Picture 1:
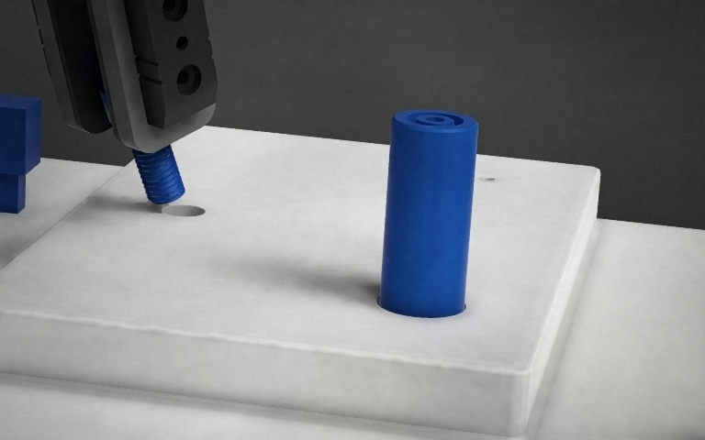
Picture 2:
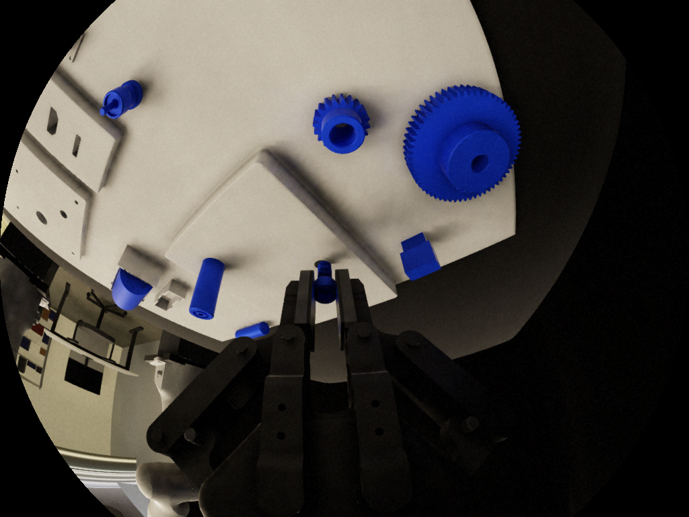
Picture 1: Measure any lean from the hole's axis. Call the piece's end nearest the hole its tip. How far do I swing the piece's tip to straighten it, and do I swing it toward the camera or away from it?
15°, toward the camera

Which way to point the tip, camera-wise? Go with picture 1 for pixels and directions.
Toward the camera.

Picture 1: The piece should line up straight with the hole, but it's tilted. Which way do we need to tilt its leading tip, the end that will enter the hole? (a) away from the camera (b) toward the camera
b

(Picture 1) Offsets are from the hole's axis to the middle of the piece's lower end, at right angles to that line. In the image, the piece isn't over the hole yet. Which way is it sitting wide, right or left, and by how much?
Left, 3.7 mm

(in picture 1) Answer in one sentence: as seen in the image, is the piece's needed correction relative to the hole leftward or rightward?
Its needed correction is rightward.

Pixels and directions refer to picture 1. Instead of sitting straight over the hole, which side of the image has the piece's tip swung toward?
Right

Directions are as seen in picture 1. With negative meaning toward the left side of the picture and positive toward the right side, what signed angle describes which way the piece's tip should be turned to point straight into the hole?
-18°
